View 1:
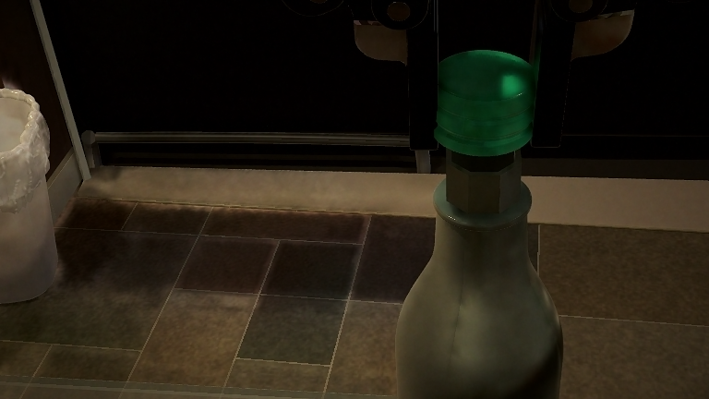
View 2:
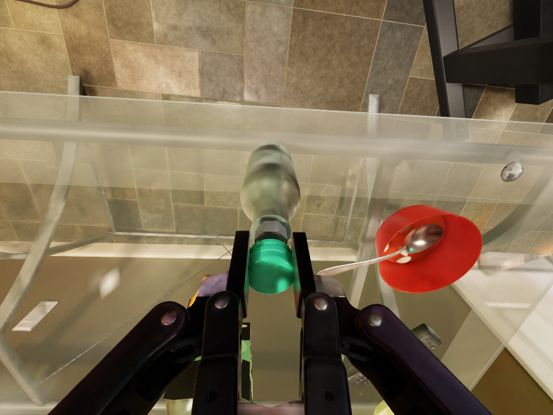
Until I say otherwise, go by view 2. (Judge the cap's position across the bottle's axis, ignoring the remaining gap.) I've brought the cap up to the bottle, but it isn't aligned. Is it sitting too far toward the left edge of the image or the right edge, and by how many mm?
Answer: The left edge, 0.6 mm
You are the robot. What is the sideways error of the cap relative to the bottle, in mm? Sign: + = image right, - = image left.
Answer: -0.6 mm
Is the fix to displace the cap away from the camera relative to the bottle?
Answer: No
